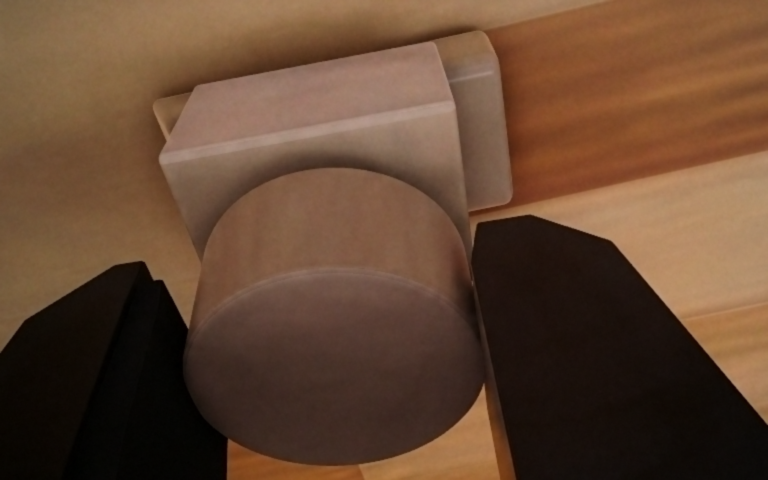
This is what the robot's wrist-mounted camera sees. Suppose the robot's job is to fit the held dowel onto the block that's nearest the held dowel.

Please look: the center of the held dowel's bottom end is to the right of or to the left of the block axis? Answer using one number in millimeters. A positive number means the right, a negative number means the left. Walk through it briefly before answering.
Leading end at (336, 272), block at (335, 250)
Gap along the axis ≈ 2.9 mm
Pushed straight on, it lands at (335, 255)
Its miss has a component of 0.2 px to the left
Scale that way ≈ 9.36 px/mm
Offset = 0.2 / 9.36 = 0.0 mm
Answer: 0.0
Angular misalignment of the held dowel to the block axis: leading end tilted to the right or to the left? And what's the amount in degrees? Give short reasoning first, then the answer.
Leading end at (336, 272)
10 mm back along its center line: (336, 344)
If it were straight, that would be at (338, 340)
The difference has a component of 1.6 px to the left
At about 10.74 px/mm, that's 1.6 / 10.74 = 0.1 mm
Its rear end leans asin(0.1 / 10) = 1° that way, so its leading end points to the right
Answer: right, 1°
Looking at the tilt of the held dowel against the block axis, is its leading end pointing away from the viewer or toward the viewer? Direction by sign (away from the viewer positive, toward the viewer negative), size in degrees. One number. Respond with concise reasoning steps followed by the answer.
If it were straight, the held dowel would be seen about 39° from end-on
It's seen about 42° from end-on
Its rear end leans 42 - 39 = 3° away from the viewer, so its leading end points toward the viewer
Answer: -3
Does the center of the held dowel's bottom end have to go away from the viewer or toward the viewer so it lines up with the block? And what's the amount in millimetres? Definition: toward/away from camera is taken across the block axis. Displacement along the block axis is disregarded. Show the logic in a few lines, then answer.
Leading end at (336, 272), block at (335, 250)
Gap along the axis ≈ 2.9 mm
Pushed straight on, it lands at (335, 255)
Its miss has a component of 4.5 px away from the viewer
Scale that way ≈ 7.4 px/mm
Offset = 4.5 / 7.4 = 0.6 mm
Answer: toward, 0.6 mm
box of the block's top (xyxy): [153, 100, 483, 368]
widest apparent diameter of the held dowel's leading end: 262 px
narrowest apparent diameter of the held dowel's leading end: 193 px
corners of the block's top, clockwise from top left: (153, 157), (457, 100), (483, 326), (240, 368)
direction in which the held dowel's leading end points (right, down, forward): [-0.05, -0.64, 0.77]
